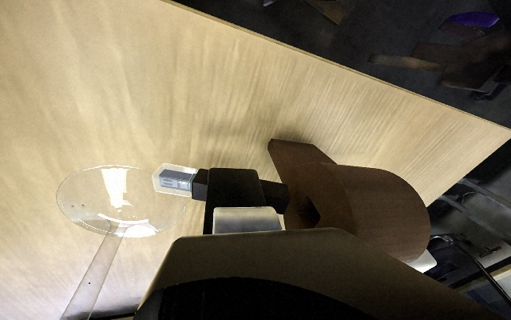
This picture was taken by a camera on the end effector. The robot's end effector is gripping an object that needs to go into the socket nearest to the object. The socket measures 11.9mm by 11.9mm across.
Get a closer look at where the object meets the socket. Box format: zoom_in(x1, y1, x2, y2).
zoom_in(230, 150, 330, 250)
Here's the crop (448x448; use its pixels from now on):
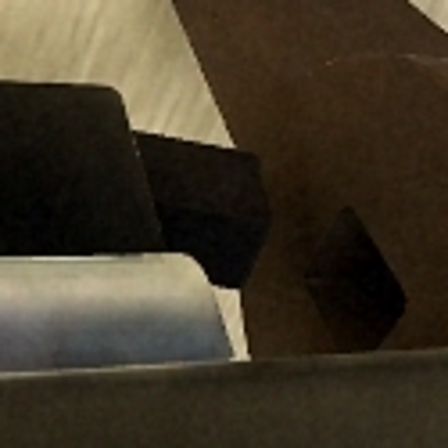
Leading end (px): (253, 221)
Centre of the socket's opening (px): (350, 288)
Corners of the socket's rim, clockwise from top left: (347, 199), (411, 301), (353, 381), (301, 277)
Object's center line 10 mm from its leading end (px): (164, 205)
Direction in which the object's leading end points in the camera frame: [0.98, 0.19, 0.07]
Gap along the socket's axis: 5.2 mm
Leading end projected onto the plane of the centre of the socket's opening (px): (294, 222)
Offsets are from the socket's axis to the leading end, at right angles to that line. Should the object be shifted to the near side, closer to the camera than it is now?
Yes
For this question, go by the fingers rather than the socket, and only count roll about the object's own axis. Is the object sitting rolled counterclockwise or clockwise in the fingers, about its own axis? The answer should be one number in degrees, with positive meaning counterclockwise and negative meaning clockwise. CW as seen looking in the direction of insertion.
+2.2
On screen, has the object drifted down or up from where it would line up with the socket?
Up
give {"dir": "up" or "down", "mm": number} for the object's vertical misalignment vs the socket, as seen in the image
{"dir": "up", "mm": 6.6}
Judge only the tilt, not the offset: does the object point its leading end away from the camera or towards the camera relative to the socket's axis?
Towards
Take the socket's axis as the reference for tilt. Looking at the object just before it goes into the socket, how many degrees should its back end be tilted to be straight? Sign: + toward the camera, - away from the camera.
+12.3°
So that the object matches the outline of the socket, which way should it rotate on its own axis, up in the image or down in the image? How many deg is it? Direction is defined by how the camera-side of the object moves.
Down, 0.3 degrees
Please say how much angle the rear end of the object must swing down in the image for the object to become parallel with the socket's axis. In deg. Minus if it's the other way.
+9.4
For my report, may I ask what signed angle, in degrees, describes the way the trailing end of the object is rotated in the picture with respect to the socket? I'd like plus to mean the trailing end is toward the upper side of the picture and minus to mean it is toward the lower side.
+9.4°
